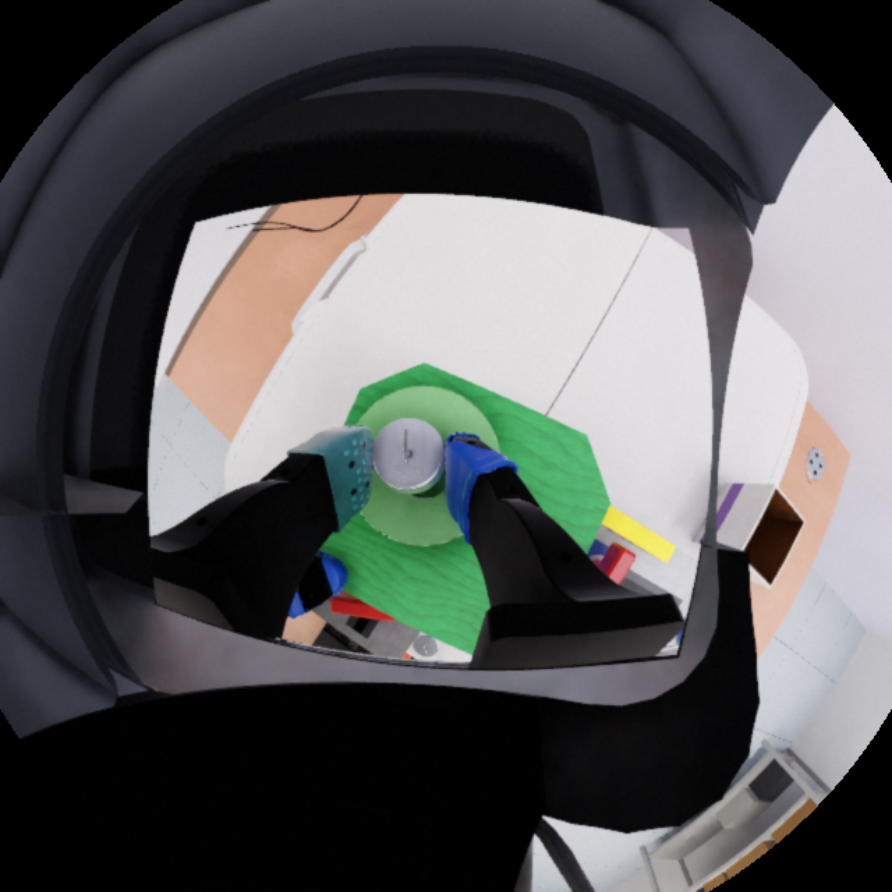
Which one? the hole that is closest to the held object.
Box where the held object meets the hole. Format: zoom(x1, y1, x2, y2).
zoom(350, 380, 490, 520)
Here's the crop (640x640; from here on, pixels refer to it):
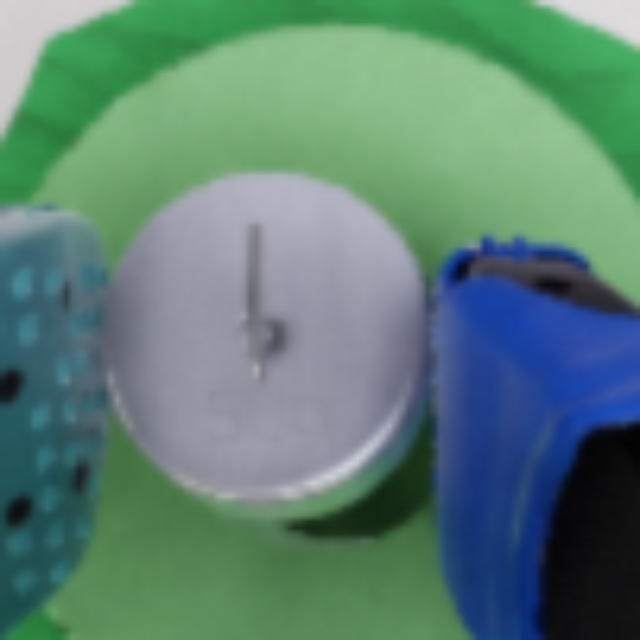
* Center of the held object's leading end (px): (280, 369)
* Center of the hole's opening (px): (315, 390)
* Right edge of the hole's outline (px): (472, 390)
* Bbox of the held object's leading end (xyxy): [131, 222, 431, 522]
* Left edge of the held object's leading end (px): (131, 365)
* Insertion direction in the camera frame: [0.14, 0.07, 0.99]
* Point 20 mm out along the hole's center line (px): (260, 385)
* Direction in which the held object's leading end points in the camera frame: [-0.01, 0.22, 0.98]
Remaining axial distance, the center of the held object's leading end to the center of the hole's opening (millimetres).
Can't tell exactly when looking along the axis: probably 7 to 23 mm. A side view would settle it.
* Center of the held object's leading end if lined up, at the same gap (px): (270, 386)
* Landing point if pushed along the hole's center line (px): (324, 375)
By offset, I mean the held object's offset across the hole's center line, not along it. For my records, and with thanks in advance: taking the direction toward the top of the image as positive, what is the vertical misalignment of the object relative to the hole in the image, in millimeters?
+1 mm
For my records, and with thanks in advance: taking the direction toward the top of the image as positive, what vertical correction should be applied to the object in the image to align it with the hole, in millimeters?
-1 mm
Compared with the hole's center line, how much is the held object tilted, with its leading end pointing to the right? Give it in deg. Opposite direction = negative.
-8.6
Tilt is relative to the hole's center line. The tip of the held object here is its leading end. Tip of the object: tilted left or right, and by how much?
Left by 8.6°
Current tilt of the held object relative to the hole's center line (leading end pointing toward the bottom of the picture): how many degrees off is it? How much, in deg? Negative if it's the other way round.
8.5
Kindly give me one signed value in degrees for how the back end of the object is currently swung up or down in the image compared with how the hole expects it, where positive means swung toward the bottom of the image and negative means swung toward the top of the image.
-8.5°
